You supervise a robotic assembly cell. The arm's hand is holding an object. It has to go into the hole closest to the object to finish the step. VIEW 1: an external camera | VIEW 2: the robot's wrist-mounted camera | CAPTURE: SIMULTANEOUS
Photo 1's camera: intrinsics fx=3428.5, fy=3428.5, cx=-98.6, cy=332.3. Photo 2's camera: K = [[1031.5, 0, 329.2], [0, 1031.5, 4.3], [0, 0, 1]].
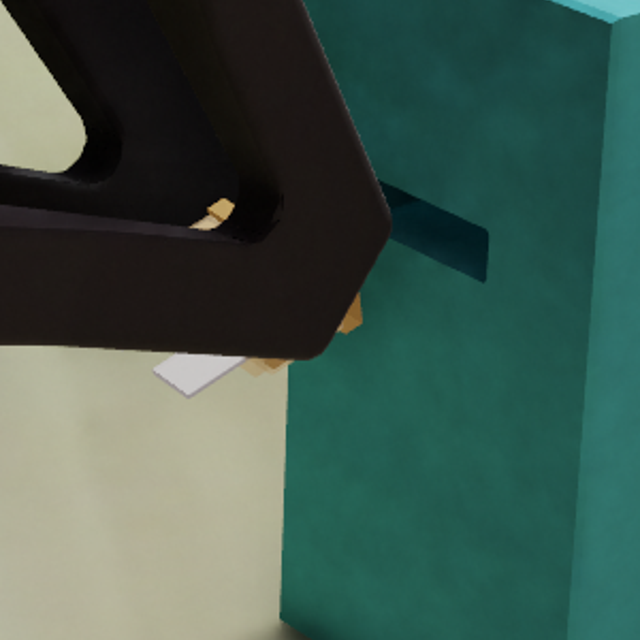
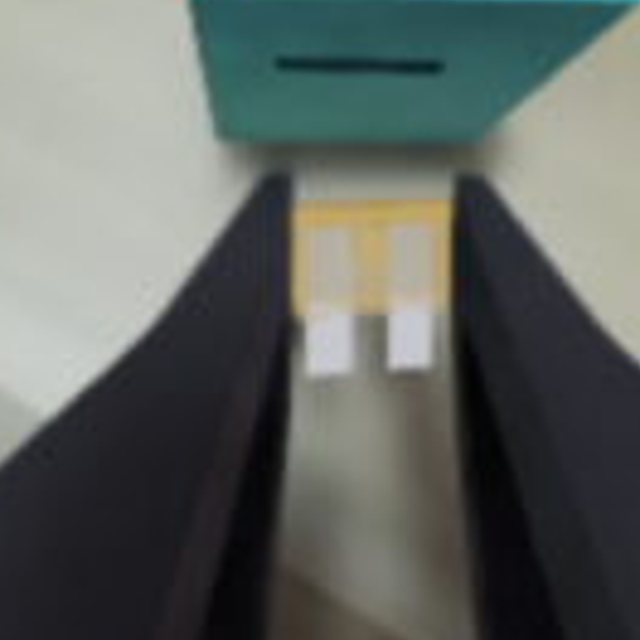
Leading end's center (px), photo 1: [291, 259]
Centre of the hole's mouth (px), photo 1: [417, 224]
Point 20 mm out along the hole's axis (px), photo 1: [243, 272]
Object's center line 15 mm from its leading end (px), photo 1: [163, 343]
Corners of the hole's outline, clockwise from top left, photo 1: [350, 166], [489, 230], [486, 284], [348, 218]
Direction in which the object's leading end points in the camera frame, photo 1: [0.79, -0.50, 0.36]
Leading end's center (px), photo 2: [370, 203]
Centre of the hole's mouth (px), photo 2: [361, 66]
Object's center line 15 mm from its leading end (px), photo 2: [369, 342]
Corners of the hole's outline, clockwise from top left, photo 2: [276, 58], [449, 61], [441, 73], [275, 69]
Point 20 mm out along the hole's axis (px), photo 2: [362, 248]
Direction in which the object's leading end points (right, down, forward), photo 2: [0.01, -1.00, 0.00]
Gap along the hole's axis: 15.3 mm
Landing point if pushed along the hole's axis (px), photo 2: [369, 65]
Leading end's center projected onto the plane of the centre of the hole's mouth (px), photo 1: [423, 222]
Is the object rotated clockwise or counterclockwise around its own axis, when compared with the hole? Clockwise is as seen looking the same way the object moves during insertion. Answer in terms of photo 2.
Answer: Clockwise
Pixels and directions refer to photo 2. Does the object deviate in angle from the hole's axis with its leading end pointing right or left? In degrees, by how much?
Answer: Right, 1 degree
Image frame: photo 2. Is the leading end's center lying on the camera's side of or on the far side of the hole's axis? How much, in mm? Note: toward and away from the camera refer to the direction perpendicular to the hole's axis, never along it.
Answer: Camera's side, 0.4 mm
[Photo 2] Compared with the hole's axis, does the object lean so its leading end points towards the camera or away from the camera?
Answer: Towards
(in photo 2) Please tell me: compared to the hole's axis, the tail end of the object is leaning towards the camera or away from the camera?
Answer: Away
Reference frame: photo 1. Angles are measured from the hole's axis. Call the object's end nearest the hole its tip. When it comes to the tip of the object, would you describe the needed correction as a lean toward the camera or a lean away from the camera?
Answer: Away
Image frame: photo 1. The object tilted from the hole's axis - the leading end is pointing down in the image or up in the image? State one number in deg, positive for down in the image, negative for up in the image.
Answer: -16
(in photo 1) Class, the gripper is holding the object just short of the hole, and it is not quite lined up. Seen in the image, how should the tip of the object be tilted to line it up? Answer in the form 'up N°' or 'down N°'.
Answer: down 16°
